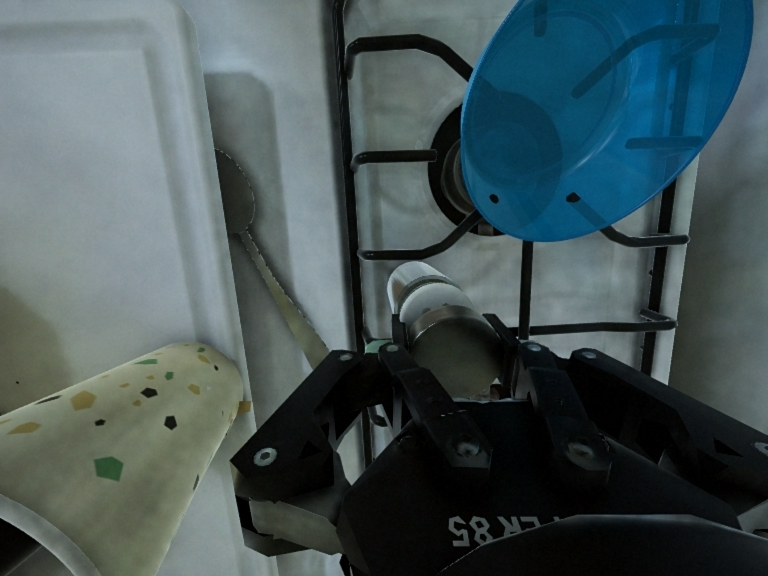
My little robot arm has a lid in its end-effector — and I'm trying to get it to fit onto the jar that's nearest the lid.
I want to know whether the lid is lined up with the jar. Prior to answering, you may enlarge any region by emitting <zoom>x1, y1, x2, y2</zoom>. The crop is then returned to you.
<zoom>360, 230, 530, 400</zoom>
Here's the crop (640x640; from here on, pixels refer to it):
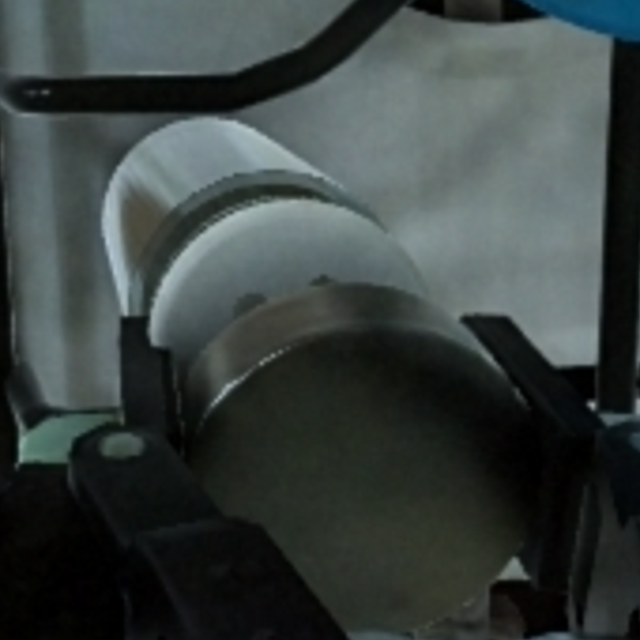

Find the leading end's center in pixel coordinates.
[336, 435]

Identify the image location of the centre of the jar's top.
[297, 350]

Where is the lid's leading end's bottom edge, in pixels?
[325, 577]

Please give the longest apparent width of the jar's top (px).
294

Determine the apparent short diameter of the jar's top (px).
273

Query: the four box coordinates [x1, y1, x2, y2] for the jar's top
[152, 209, 440, 485]

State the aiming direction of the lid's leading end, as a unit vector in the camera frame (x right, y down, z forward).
[-0.01, -0.32, 0.95]

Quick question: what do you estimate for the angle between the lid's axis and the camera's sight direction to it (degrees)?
32

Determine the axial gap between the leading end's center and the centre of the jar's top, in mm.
6

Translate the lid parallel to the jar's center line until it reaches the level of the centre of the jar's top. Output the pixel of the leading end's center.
[324, 417]

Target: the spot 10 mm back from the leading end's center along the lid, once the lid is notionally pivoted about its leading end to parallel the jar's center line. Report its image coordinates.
[356, 467]

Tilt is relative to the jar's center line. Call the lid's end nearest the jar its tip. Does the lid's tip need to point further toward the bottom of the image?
Yes

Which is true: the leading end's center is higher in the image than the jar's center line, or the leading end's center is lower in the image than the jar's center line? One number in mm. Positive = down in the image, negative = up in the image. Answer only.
10

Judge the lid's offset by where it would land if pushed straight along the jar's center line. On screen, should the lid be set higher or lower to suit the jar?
higher

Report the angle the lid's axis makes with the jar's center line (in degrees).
7
